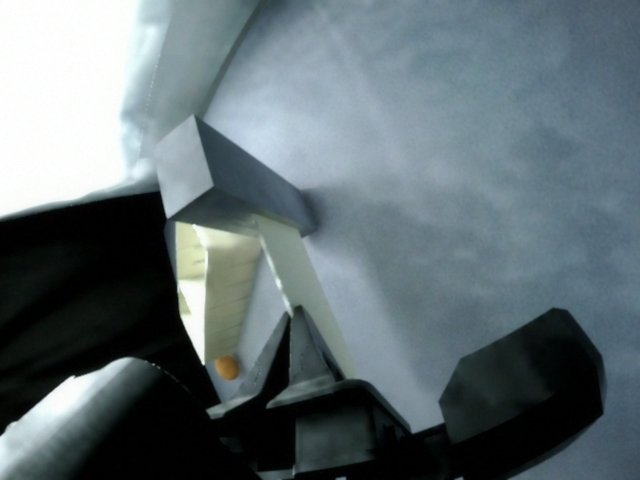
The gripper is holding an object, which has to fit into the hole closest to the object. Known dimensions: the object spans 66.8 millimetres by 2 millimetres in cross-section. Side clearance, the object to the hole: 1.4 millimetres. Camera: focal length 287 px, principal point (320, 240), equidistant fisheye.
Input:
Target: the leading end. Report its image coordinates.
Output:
(277, 223)

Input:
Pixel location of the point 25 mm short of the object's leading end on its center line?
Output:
(292, 259)

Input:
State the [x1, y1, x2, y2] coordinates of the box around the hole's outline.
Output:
[227, 219, 285, 236]

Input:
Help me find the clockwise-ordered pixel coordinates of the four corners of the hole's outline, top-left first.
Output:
(227, 223), (234, 219), (285, 233), (280, 236)

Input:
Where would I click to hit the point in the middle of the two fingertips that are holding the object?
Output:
(297, 314)

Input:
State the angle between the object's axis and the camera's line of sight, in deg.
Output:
72

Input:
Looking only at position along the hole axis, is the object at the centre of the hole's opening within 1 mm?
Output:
yes

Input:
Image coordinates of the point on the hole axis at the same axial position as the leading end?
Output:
(261, 229)

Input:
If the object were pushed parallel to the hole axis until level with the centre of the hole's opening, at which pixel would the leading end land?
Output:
(277, 222)

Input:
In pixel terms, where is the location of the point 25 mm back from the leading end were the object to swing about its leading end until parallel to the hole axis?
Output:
(292, 259)
